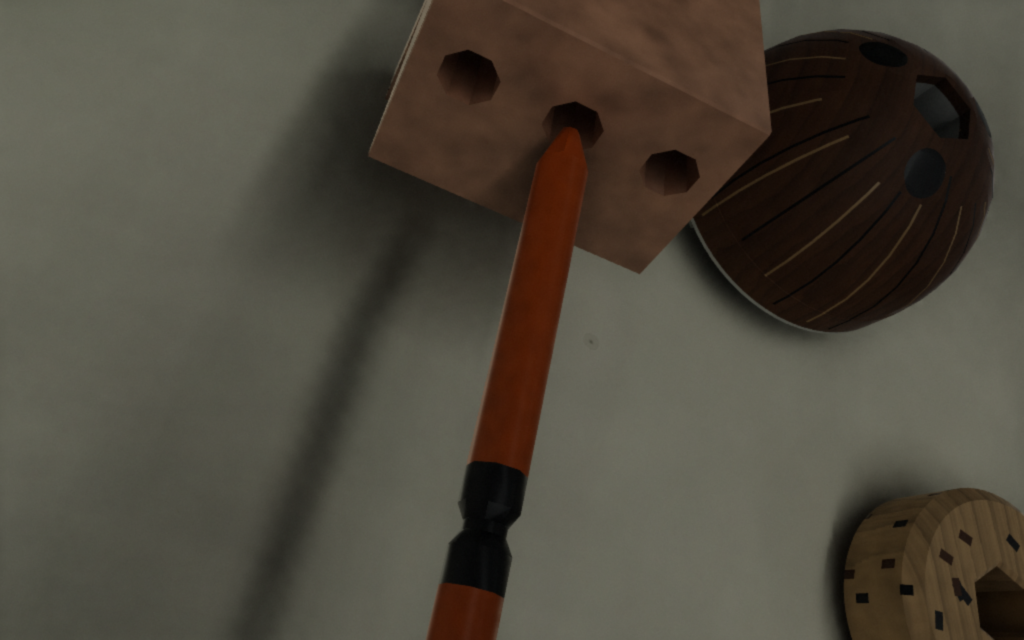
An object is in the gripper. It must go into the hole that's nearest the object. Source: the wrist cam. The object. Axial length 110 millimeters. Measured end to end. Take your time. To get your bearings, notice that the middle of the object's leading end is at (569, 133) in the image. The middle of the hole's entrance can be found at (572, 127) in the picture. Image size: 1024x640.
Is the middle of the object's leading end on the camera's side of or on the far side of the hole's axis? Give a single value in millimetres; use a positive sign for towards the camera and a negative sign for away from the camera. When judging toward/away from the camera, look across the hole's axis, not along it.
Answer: -0.7

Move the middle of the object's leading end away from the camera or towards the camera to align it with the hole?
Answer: towards

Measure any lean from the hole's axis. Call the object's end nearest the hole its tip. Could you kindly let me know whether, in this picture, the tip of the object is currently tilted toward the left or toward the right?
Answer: The tip is tilted toward the right.

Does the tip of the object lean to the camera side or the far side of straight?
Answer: It leans to the camera side, by 12.1°.

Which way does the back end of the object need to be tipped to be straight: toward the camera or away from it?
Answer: The back end needs to be tipped toward the camera.

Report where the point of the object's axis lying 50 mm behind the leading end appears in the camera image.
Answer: (494, 484)

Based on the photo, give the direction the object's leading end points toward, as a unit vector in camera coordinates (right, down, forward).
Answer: [0.20, -0.88, 0.44]

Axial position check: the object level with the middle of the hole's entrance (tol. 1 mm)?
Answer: yes

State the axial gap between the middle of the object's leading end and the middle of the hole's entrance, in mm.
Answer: 0.4 mm

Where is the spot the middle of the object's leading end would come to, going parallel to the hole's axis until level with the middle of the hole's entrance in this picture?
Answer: (570, 131)
